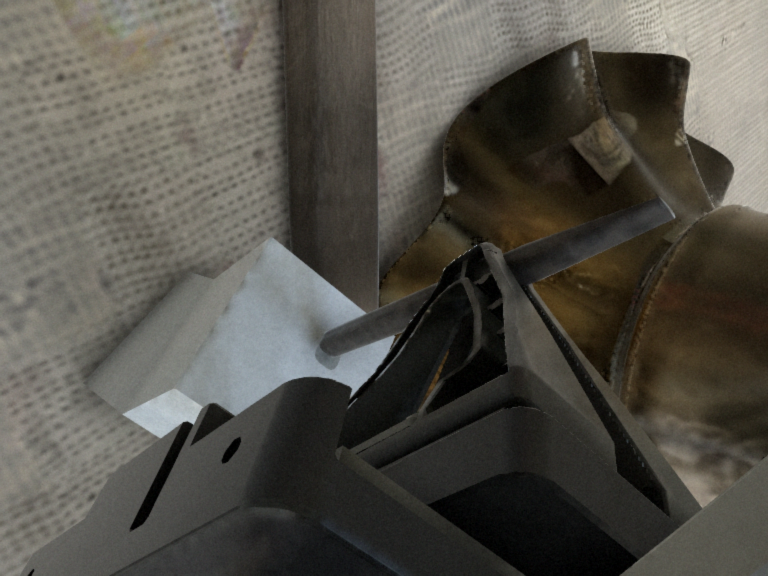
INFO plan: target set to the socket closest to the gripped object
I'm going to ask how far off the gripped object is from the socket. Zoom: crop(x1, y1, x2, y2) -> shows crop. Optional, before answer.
crop(300, 310, 410, 420)
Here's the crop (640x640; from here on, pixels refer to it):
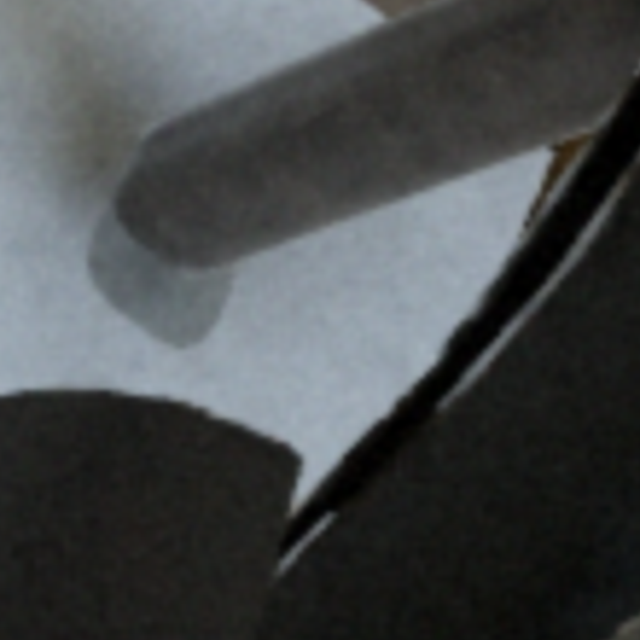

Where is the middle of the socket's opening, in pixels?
(165,257)

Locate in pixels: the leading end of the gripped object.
(169,202)

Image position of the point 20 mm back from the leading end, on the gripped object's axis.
(393,111)

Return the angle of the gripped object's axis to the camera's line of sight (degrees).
35

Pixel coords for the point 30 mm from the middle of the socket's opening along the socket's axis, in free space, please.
(505,117)

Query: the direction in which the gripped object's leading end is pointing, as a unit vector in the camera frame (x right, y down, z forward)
[-0.60, 0.28, 0.75]

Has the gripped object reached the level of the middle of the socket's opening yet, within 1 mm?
No

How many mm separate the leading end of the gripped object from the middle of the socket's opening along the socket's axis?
2.7 mm

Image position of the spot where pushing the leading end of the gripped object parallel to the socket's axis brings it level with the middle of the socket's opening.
(142,214)

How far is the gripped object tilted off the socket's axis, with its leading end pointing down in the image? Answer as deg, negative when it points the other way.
-1

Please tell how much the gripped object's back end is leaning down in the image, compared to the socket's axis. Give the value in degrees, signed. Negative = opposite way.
1

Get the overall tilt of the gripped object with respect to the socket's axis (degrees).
1
